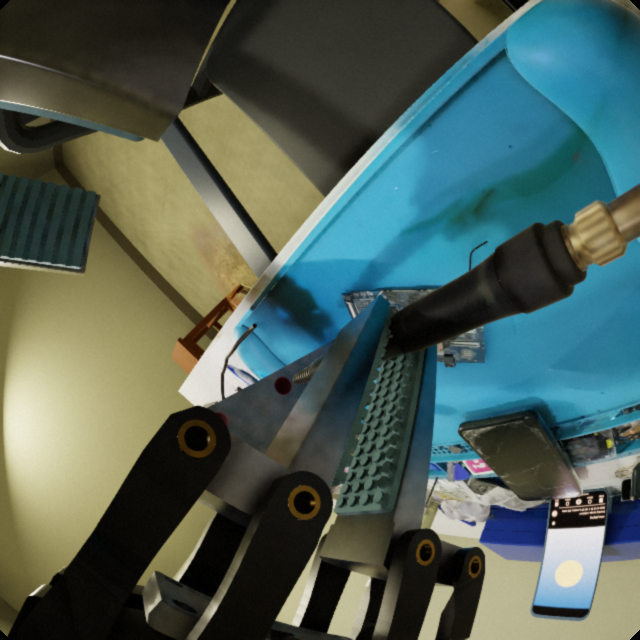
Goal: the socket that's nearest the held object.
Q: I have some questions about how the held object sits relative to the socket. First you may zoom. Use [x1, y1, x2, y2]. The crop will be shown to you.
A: [240, 330, 340, 430]
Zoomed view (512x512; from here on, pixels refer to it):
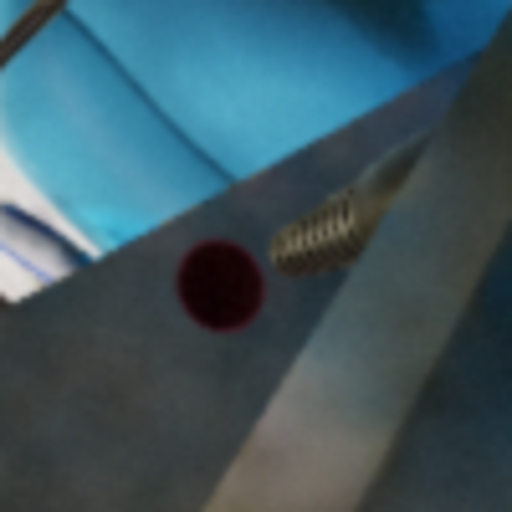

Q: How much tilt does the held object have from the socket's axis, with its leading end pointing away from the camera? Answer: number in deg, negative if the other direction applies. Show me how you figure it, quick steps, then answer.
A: If it were straight, the held object would be seen about 28° from end-on
It's seen about 20° from end-on
Its back end leans 28 - 20 = 8° toward the camera, so its leading end points away from the camera
Final answer: 8

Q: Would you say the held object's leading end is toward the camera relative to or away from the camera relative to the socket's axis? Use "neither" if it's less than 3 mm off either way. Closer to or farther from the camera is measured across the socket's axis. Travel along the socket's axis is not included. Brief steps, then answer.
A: Leading end at (290,254), socket at (221,285)
Gap along the axis ≈ 18.7 mm
Pushed straight in, it lands at (230,280)
Its miss has a component of 10.5 px away from the camera
Scale that way ≈ 6.64 px/mm
Offset = 10.5 / 6.64 = 1.6 mm
Final answer: neither

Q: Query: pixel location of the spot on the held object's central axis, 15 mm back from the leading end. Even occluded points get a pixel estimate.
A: (330,237)

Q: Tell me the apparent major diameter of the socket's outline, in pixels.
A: 88 px

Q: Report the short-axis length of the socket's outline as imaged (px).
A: 79 px

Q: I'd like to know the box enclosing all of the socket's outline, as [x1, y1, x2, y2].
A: [180, 242, 261, 328]

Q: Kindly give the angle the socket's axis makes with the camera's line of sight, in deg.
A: 26 degrees

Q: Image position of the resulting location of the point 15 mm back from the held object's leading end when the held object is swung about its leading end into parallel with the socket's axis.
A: (346,229)

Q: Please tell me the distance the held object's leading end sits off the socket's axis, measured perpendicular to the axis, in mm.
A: 1.6 mm
